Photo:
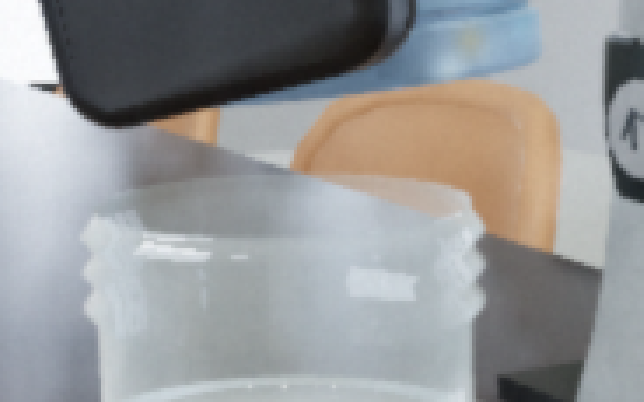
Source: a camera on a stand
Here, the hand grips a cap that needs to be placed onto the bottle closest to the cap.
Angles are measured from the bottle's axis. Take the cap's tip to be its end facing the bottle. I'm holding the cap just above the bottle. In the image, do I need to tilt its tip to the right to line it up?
No

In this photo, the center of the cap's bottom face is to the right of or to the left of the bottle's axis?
right

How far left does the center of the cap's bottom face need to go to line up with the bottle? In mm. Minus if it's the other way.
3.0

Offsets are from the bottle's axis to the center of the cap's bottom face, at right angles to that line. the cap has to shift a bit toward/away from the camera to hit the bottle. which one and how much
toward, 7.4 mm

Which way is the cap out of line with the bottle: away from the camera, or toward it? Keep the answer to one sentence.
It is out of line away from the camera.

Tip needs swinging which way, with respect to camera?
Away from the camera.

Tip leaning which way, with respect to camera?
Toward the camera.

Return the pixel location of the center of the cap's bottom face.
(322, 82)

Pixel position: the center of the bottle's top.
(281, 211)

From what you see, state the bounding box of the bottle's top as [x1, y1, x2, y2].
[83, 180, 483, 250]

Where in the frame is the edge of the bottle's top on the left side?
(82, 215)

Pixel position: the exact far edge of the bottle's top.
(283, 180)

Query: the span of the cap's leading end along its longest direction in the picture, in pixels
442 px

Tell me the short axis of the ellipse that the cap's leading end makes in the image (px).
31 px

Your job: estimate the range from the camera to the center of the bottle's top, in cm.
11.3 cm

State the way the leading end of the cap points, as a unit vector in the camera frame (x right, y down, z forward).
[0.11, 0.99, 0.09]

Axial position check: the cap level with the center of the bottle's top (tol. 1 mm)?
no

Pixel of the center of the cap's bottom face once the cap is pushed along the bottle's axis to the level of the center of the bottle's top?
(324, 192)
